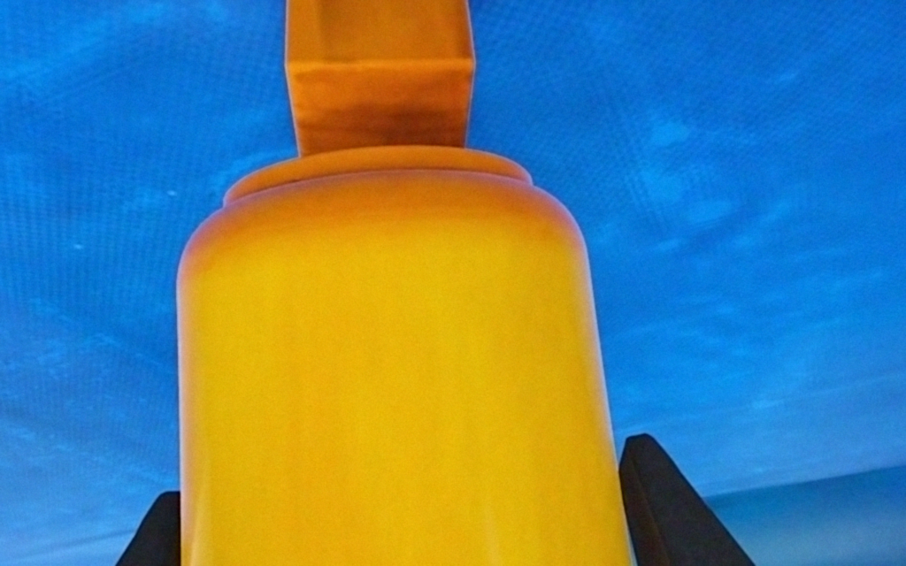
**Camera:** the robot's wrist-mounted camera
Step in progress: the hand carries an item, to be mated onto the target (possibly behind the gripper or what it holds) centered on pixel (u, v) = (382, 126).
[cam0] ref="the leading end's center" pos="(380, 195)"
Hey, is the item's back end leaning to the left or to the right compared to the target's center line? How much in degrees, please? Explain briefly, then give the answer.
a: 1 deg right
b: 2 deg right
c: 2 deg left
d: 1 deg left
Leading end at (380, 195)
30 mm back along its center line: (399, 437)
If it were straight, that would be at (391, 422)
The difference has a component of 7.7 px to the right
At about 8.81 px/mm, that's 7.7 / 8.81 = 0.9 mm
Its back end leans asin(0.9 / 30) = 2° that way, so its leading end points to the left
Final answer: b
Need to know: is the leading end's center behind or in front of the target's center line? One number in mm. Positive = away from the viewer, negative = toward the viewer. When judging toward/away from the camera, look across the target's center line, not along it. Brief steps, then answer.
Leading end at (380, 195), target at (382, 126)
Gap along the axis ≈ 18.0 mm
Pushed straight on, it lands at (375, 88)
Its miss has a component of 37.8 px toward the viewer
Scale that way ≈ 4.85 px/mm
Offset = 37.8 / 4.85 = 7.8 mm
Final answer: -7.8
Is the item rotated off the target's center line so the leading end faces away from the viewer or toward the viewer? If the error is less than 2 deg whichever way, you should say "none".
toward
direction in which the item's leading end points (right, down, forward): [-0.09, -0.98, 0.16]
